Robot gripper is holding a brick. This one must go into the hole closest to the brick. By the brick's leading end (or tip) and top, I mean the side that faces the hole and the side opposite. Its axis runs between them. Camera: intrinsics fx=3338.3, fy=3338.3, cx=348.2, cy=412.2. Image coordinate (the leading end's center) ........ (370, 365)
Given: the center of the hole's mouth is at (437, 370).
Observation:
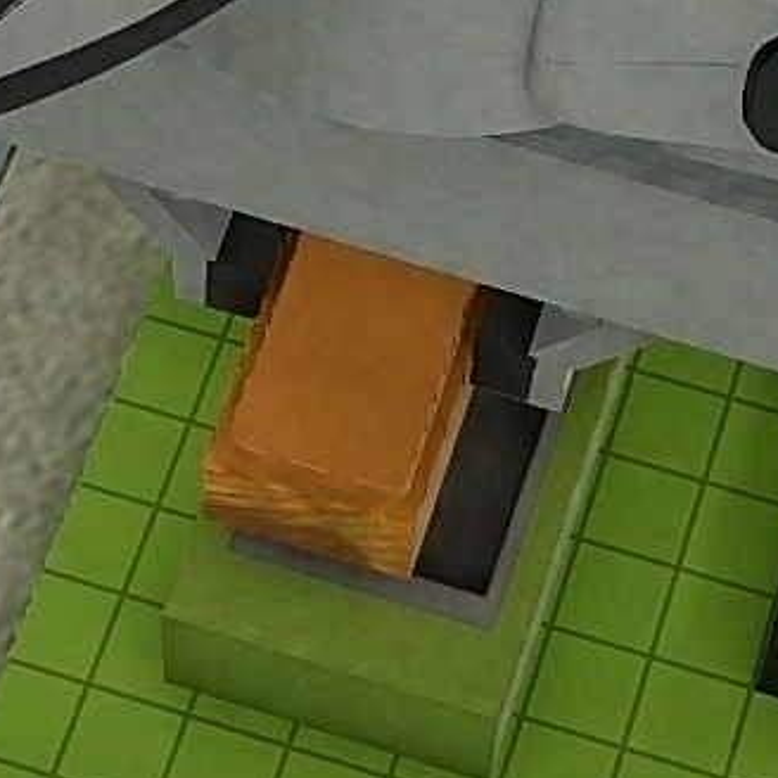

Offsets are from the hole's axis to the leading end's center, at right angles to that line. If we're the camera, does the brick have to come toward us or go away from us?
away from us

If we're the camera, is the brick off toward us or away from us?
toward us

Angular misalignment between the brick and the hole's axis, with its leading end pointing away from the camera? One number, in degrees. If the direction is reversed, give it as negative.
2

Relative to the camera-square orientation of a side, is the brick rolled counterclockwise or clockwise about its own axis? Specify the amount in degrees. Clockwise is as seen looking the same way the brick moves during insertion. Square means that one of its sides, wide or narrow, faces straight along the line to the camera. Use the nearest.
Clockwise, 14 degrees
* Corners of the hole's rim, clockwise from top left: (393, 158), (612, 222), (485, 597), (254, 526)
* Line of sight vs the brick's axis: 26 degrees
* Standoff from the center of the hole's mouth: 7.6 mm
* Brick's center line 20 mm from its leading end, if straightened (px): (374, 300)
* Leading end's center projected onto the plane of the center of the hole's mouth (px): (369, 388)
